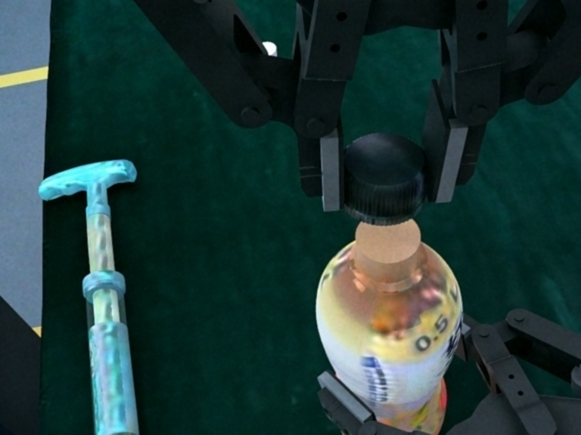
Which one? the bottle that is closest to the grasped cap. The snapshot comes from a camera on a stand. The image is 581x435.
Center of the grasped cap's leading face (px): (381, 194)
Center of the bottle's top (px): (387, 235)
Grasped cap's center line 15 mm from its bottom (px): (383, 162)
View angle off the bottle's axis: 34°
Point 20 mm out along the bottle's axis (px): (387, 204)
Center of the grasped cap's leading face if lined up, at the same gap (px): (387, 191)
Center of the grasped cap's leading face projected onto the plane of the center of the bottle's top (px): (382, 238)
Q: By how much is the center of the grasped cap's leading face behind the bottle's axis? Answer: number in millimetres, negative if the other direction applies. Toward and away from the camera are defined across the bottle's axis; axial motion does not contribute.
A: -1
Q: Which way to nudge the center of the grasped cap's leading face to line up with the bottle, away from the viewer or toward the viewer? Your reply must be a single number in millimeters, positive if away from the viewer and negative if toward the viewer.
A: +1
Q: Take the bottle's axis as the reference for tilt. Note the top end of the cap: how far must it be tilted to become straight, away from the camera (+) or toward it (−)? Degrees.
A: -8°
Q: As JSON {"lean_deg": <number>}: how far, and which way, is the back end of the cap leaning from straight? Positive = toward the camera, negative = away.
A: {"lean_deg": -8}
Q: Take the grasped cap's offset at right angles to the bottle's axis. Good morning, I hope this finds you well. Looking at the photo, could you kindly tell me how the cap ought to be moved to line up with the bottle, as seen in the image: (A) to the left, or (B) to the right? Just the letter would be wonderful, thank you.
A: B
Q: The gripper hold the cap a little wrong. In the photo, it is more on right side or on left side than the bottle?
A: Left side
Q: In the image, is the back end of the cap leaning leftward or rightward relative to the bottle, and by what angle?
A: Rightward, 3°
